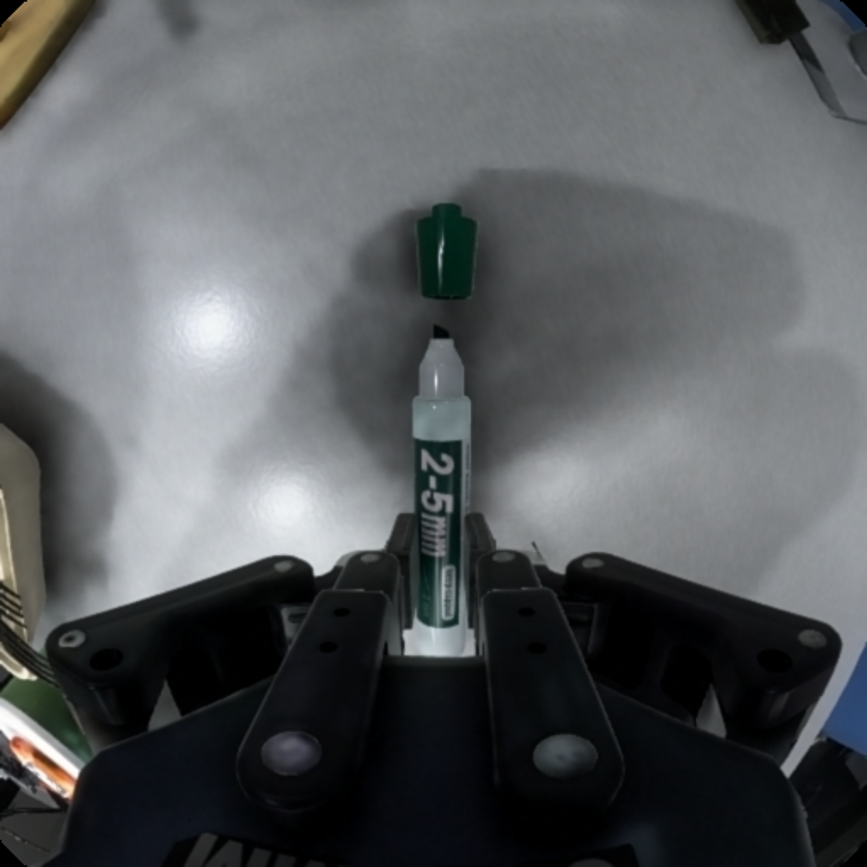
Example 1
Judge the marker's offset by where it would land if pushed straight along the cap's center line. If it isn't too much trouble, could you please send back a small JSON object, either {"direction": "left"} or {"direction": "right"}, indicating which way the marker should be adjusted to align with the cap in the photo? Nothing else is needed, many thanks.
{"direction": "right"}

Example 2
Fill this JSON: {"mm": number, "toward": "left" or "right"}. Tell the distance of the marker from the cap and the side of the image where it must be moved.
{"mm": 2, "toward": "right"}

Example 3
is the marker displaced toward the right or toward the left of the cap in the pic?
toward the left
